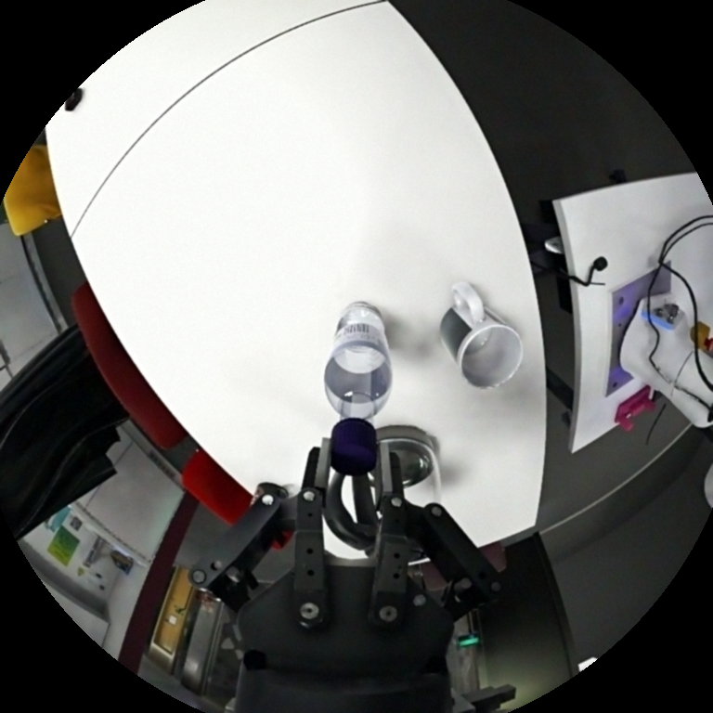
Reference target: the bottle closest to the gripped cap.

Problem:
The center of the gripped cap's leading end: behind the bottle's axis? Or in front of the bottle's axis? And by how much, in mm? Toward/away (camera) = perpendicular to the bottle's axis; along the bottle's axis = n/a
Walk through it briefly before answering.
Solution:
Leading end at (353, 433), bottle at (357, 408)
Gap along the axis ≈ 34.4 mm
Pushed straight on, it lands at (355, 402)
Its miss has a component of 5.7 px toward the viewer
Scale that way ≈ 1.02 px/mm
Offset = 5.7 / 1.02 = 5.6 mm
Final answer: in front, 5.6 mm
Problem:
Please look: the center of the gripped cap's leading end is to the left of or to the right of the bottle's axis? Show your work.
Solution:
Leading end at (353, 433), bottle at (357, 408)
Gap along the axis ≈ 34.4 mm
Pushed straight on, it lands at (355, 402)
Its miss has a component of 2.0 px to the left
Scale that way ≈ 1.3 px/mm
Offset = 2.0 / 1.3 = 1.5 mm
Final answer: left
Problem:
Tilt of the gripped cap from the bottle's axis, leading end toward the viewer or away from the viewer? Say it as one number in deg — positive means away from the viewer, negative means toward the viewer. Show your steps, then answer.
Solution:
Leading end at (353, 433)
20 mm back along its center line: (353, 456)
If it were straight, that would be at (352, 456)
The difference has a component of 0.3 px toward the viewer
At about 1.06 px/mm, that's 0.3 / 1.06 = 0.3 mm
Its back end leans asin(0.3 / 20) = 1° that way, so its leading end points away from the viewer
Final answer: 1
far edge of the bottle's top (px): (356, 423)
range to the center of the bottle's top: 20.8 cm
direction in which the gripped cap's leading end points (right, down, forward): [0.02, -0.45, 0.89]
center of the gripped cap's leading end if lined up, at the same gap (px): (355, 439)
